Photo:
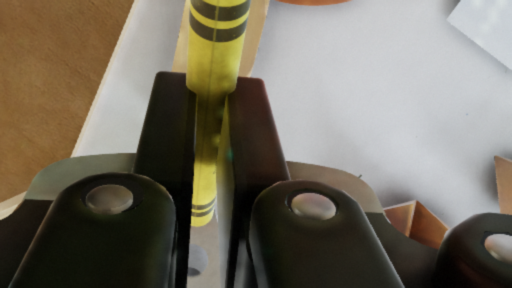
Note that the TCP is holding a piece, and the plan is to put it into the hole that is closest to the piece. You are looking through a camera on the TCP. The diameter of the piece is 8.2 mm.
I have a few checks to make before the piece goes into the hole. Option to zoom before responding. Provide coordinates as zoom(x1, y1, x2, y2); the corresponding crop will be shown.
zoom(100, 98, 290, 288)
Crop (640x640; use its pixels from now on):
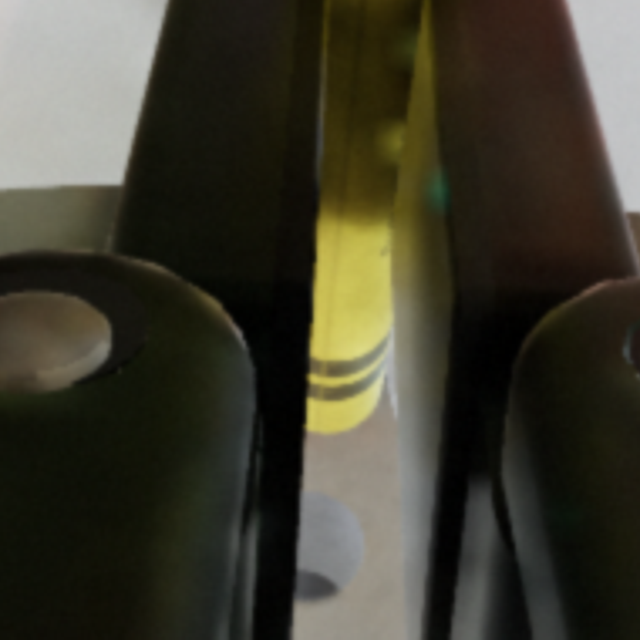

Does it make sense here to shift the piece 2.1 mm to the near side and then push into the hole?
No. That move goes the wrong way. Swing the piece's tail end 4 degrees to the far side, pivoting on its leading end. Shift the piece 2.1 mm to the far side. Then slide it straight in.

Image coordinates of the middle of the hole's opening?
(306, 545)

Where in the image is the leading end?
(326, 383)

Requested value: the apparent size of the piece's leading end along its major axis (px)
112 px

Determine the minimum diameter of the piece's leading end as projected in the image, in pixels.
102 px

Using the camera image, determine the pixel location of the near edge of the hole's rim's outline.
(299, 601)

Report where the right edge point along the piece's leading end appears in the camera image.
(381, 388)

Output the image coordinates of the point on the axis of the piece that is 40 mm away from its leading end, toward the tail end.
(359, 83)

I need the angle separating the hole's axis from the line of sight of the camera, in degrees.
23 degrees

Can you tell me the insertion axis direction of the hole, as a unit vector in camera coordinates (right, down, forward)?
[-0.15, 0.58, 0.80]

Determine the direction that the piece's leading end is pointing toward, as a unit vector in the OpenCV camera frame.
[-0.14, 0.52, 0.84]

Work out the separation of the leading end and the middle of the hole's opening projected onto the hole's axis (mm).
34.5 mm

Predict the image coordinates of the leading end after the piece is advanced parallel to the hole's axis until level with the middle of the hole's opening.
(304, 567)

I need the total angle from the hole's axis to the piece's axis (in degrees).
4 degrees
